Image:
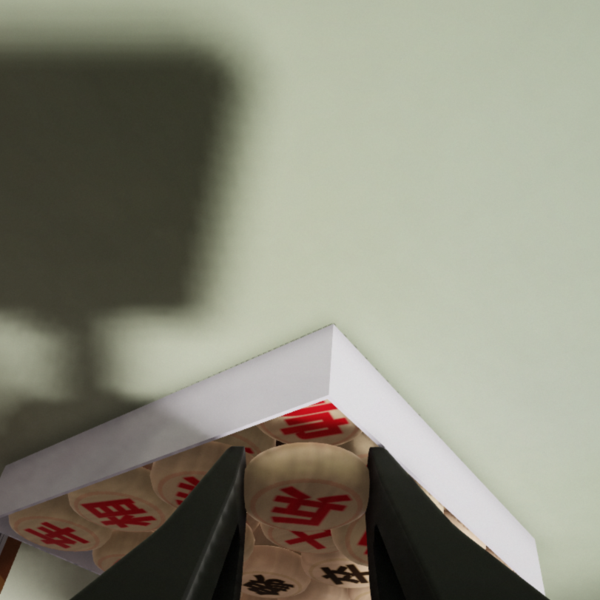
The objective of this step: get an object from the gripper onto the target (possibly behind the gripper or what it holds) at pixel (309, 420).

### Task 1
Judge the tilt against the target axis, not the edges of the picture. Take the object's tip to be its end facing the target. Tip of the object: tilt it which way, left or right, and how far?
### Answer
4° to the right

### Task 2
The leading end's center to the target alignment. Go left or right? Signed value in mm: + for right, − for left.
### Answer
-0.4

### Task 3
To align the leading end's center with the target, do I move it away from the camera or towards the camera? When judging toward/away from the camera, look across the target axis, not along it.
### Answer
towards

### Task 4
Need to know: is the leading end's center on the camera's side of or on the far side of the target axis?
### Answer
far side
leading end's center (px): (306, 471)
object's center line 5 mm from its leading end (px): (306, 493)
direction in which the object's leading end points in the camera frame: [-0.02, -0.74, 0.67]
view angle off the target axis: 56°
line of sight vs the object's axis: 60°

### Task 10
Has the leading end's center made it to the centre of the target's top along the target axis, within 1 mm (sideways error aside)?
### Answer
no
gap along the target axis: 9.7 mm
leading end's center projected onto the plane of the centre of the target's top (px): (310, 431)
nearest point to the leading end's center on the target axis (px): (305, 460)
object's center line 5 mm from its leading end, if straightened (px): (304, 493)
